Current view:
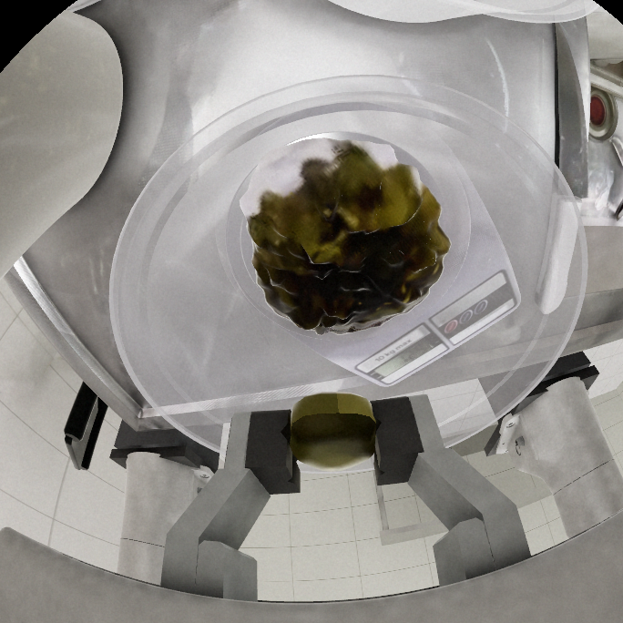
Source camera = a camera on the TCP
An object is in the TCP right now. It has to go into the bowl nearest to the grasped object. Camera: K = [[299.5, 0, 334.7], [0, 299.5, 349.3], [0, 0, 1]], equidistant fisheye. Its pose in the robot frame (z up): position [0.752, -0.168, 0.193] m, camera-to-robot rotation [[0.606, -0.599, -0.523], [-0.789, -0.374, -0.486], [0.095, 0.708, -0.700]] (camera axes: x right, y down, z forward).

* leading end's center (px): (330, 419)
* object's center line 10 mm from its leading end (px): (333, 452)
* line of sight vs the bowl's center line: 52.2°
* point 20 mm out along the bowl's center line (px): (384, 435)
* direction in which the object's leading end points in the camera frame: [-0.07, -0.70, 0.71]
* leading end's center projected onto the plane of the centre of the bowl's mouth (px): (326, 378)

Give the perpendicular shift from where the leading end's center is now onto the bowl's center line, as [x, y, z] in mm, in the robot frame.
[7.4, -11.6, 0.0]

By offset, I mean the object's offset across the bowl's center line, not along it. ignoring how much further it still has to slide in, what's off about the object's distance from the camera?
it's too close

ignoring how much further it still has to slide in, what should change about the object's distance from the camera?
make it farther

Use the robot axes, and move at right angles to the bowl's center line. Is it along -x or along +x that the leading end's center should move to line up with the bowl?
+x

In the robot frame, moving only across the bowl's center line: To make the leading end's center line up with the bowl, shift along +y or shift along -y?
-y

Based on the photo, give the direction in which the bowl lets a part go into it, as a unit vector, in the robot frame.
[0.00, 0.00, -1.00]

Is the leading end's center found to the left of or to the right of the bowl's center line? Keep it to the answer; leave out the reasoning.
left

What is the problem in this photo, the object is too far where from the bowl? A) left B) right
A

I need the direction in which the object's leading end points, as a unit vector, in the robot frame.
[0.00, -0.03, -1.00]
